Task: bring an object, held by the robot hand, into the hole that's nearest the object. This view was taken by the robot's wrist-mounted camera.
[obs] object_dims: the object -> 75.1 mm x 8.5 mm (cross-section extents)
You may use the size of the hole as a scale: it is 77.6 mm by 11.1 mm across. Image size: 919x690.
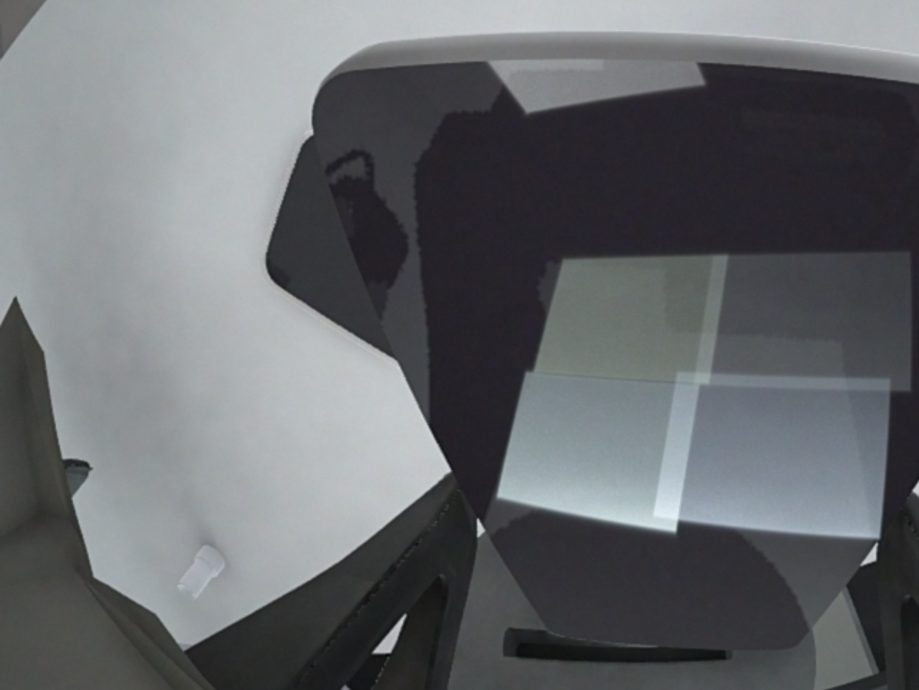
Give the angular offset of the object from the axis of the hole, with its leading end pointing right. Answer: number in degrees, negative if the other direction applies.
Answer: +1
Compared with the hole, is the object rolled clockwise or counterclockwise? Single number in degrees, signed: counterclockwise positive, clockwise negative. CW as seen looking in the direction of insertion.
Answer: -6
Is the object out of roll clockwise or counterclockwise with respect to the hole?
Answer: Clockwise
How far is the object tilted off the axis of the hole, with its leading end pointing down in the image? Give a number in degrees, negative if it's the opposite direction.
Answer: -1
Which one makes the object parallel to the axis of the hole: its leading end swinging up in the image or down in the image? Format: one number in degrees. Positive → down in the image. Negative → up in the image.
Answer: +1
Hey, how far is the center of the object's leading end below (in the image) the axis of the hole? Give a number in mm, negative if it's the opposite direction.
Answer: +0.4
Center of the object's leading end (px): [672, 635]
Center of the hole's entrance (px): [616, 647]
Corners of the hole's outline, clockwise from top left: [504, 627], [730, 629], [733, 659], [501, 656]
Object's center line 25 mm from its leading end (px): [673, 612]
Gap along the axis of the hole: 20.5 mm
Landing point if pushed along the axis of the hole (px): [671, 650]
